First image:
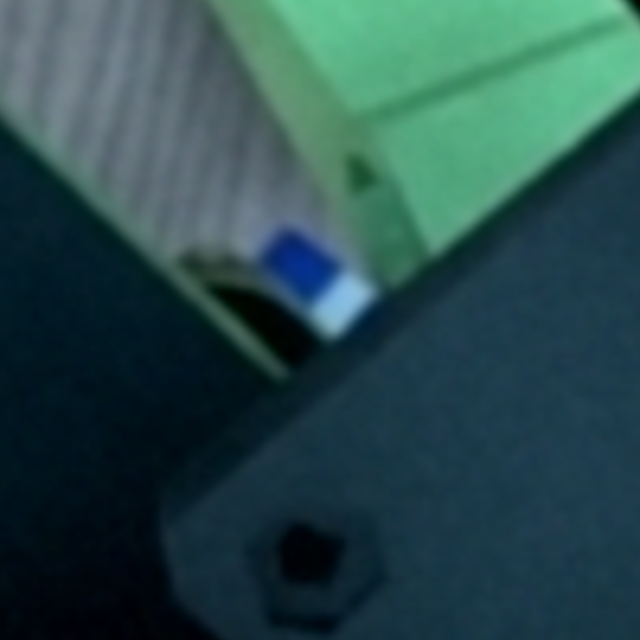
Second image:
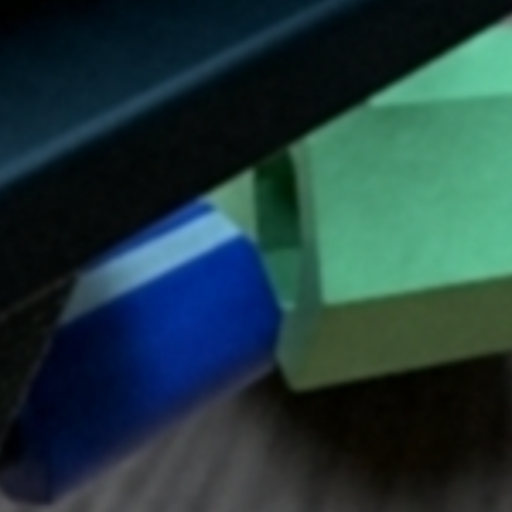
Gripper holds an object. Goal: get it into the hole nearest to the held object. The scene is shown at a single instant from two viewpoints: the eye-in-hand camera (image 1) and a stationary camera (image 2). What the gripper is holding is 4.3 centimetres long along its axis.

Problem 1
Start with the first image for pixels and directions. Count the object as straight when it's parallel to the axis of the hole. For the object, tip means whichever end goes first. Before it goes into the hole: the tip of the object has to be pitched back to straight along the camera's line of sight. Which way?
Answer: Away from the lens
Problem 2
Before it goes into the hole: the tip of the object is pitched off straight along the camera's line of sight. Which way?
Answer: Toward the lens
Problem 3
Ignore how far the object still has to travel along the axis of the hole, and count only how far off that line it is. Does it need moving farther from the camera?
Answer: No.
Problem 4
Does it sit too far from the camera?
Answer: Yes.
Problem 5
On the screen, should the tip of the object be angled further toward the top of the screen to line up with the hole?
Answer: No
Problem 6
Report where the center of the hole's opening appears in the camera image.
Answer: (382, 228)
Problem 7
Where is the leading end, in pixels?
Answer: (340, 275)
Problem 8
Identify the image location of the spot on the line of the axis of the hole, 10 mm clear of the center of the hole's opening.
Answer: (301, 261)
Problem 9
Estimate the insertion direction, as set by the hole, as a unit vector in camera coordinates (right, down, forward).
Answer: [0.89, -0.37, 0.26]
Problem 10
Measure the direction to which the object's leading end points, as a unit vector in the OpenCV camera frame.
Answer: [0.65, -0.74, 0.17]
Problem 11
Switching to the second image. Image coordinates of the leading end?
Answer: (223, 286)
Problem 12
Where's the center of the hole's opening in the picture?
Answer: (276, 213)
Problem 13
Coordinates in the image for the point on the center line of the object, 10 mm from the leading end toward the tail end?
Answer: (129, 337)
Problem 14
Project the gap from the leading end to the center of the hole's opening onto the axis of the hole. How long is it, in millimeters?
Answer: 5.4 mm
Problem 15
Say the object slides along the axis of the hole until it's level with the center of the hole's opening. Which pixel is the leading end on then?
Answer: (280, 277)
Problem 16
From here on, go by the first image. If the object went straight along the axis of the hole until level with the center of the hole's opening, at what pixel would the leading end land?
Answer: (382, 258)
